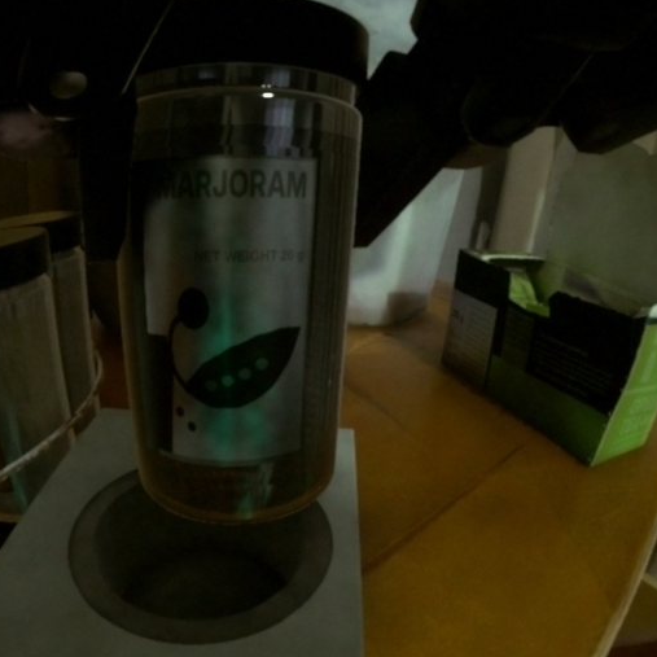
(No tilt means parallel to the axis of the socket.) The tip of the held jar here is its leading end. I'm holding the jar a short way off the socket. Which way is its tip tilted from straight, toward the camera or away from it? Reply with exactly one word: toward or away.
toward
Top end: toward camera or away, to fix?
toward
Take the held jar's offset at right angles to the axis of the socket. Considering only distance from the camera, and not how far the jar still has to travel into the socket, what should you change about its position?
Move it closer to the camera
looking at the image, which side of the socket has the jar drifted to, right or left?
right
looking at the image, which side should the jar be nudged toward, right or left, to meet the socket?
left
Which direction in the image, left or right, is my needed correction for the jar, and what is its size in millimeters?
Left, 9.1 mm
